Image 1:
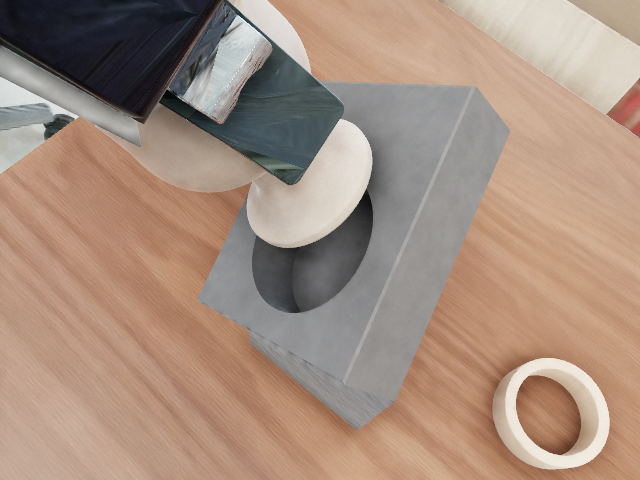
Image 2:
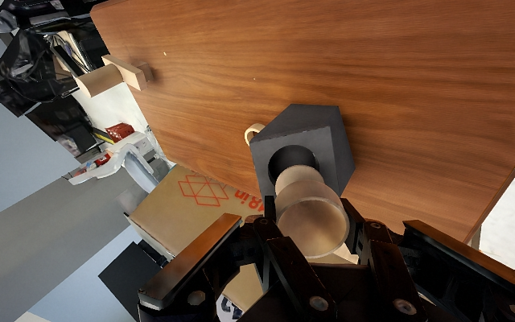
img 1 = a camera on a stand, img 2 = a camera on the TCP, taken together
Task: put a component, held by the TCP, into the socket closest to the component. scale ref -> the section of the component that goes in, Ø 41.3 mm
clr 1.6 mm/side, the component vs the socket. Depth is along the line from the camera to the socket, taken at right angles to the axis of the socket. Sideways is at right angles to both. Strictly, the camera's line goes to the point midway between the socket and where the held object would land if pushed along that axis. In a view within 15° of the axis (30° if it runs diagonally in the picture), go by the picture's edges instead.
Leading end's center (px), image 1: [311, 186]
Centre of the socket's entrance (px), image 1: [308, 237]
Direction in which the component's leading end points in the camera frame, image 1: [0.56, 0.47, 0.68]
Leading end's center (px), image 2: [299, 186]
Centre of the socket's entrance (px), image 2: [293, 170]
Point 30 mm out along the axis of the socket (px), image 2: [297, 181]
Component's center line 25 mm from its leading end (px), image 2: [303, 201]
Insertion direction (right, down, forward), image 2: [0.06, -0.24, 0.97]
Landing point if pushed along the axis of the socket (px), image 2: [298, 184]
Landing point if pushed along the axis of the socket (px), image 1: [322, 193]

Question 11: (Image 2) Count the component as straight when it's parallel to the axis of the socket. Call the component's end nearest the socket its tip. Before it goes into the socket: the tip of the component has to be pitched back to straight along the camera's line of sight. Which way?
Away from the lens

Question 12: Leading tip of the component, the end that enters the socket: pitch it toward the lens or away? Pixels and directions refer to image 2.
Away

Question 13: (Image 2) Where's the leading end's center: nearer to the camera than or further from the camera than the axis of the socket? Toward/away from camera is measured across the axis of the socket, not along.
Further
